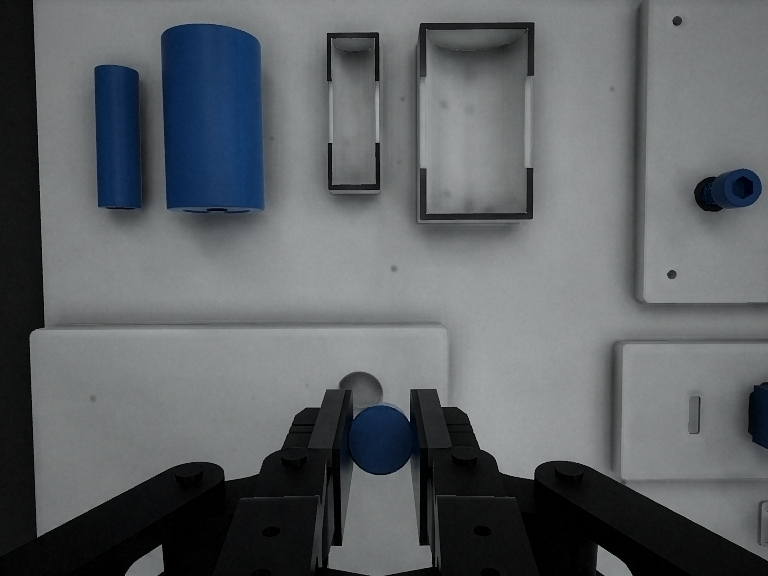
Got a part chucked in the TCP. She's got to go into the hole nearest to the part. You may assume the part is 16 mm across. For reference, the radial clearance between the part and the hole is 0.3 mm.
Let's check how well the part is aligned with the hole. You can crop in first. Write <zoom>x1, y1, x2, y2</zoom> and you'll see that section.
<zoom>270, 336, 510, 576</zoom>
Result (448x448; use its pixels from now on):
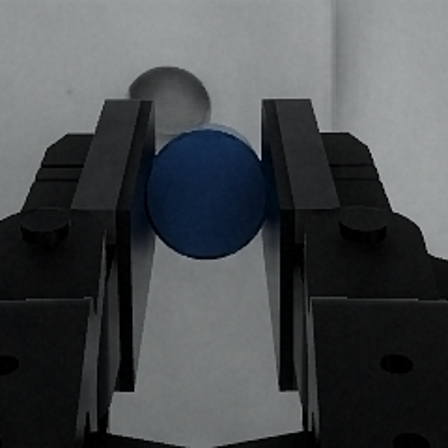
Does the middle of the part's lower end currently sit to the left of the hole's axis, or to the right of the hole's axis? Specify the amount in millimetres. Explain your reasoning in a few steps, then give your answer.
Leading end at [212, 171], hole at [167, 109]
Gap along the axis ≈ 24.8 mm
Pushed straight in, it lands at [213, 134]
Its miss has a component of 46.0 px right
Scale that way ≈ 5.19 px/mm
Offset = 46.0 / 5.19 = 8.9 mm
Answer: 8.9 mm right
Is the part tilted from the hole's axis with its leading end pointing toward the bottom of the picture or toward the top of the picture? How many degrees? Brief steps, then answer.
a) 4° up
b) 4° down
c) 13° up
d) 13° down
Leading end at [212, 171]
30 mm back along its center line: [209, 183]
If it were straight, that would be at [210, 232]
The difference has a component of 47.2 px toward the top of the picture
At about 6.89 px/mm, that's 47.2 / 6.89 = 6.9 mm
Its back end leans asin(6.9 / 30) = 13° that way, so its leading end points toward the bottom of the picture
Answer: d
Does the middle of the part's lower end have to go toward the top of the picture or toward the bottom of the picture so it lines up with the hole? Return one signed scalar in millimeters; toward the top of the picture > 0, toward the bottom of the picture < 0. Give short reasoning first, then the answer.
Leading end at [212, 171], hole at [167, 109]
Gap along the axis ≈ 24.8 mm
Pushed straight in, it lands at [213, 134]
Its miss has a component of 24.1 px toward the bottom of the picture
Scale that way ≈ 5.13 px/mm
Offset = 24.1 / 5.13 = 4.7 mm
Answer: 4.7
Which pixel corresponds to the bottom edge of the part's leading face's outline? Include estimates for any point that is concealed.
[212, 220]
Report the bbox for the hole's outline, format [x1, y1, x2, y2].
[123, 66, 210, 152]
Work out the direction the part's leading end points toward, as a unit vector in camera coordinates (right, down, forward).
[0.01, 0.18, 0.98]
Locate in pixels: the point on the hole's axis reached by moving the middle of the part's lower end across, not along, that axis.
[160, 144]
